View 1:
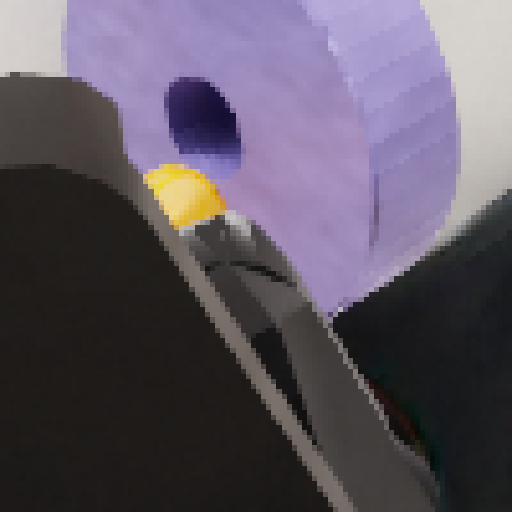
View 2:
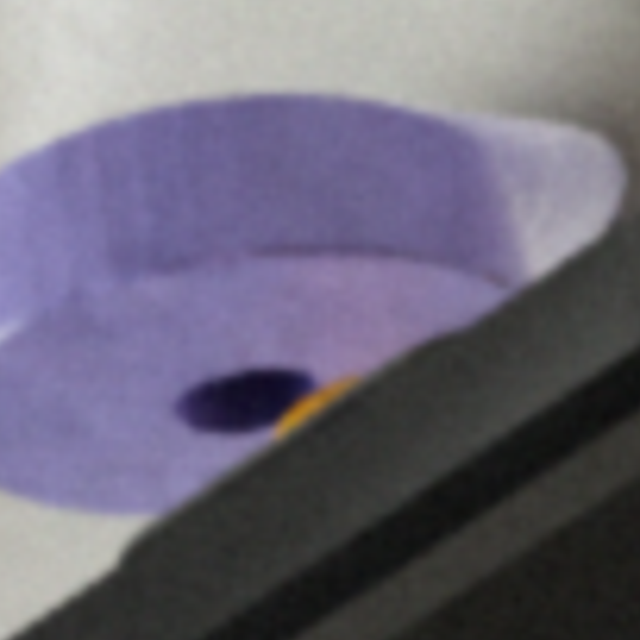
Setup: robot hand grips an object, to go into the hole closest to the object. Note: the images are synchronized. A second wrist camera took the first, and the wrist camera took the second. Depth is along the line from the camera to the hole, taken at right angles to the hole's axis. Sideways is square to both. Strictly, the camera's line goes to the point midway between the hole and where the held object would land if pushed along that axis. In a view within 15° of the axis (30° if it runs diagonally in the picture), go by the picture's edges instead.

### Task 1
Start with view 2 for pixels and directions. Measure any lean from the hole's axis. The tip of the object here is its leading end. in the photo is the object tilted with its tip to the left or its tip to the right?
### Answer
left
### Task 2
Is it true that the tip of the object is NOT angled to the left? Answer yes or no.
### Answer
no
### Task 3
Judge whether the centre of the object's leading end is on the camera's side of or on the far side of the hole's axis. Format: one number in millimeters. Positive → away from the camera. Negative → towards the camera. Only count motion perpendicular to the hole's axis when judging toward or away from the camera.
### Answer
-3.5
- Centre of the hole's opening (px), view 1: [202, 128]
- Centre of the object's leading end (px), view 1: [204, 196]
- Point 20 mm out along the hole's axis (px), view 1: [72, 189]
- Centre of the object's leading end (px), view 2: [328, 405]
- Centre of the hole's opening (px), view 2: [250, 402]
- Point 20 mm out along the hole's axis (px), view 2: [281, 615]
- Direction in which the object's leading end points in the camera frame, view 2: [-0.44, -0.80, 0.41]
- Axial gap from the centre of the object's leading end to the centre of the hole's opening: 3.0 mm
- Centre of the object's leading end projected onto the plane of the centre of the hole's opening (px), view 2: [323, 374]
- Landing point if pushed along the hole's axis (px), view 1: [222, 186]
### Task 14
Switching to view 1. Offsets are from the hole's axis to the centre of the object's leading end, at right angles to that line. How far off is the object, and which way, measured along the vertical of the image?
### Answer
7.5 mm toward the bottom
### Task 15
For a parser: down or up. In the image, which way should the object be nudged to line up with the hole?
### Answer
up
